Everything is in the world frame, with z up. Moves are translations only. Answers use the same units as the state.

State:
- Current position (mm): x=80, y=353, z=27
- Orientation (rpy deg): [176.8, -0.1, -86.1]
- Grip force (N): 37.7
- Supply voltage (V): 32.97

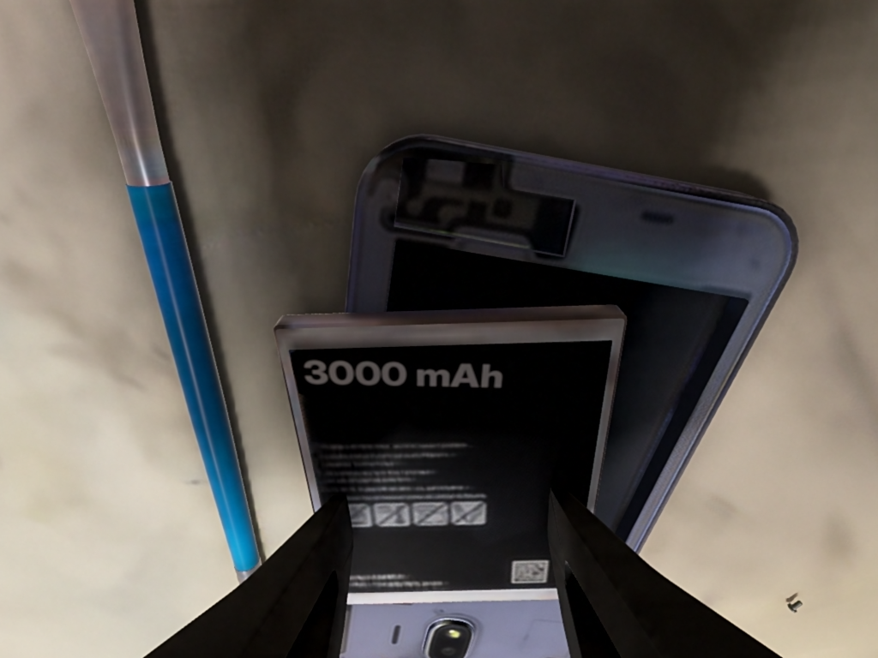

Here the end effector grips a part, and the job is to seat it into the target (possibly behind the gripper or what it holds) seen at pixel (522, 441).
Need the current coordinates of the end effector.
x=80, y=353, z=27

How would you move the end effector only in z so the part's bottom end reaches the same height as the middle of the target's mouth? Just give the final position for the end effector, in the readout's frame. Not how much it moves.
x=80, y=353, z=27
